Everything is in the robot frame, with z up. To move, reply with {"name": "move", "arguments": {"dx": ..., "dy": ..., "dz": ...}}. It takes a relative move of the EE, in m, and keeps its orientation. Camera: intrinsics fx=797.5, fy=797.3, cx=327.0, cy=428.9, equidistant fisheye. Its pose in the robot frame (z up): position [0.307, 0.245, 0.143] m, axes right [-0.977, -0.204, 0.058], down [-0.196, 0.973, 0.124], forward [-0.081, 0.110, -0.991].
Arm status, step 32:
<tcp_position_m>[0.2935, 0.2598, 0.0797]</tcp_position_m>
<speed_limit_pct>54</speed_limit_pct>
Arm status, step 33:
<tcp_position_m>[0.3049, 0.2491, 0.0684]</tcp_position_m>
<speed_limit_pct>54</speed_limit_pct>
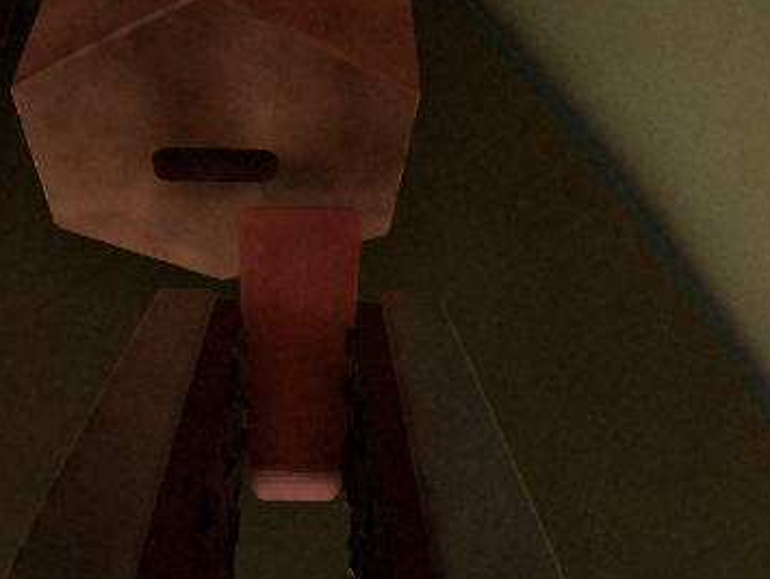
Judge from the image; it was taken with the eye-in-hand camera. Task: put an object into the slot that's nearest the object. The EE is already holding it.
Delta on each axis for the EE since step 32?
[0.0114, -0.0107, -0.0113]
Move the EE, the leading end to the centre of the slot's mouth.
{"name": "move", "arguments": {"dx": 0.0111, "dy": -0.0047, "dz": -0.0043}}
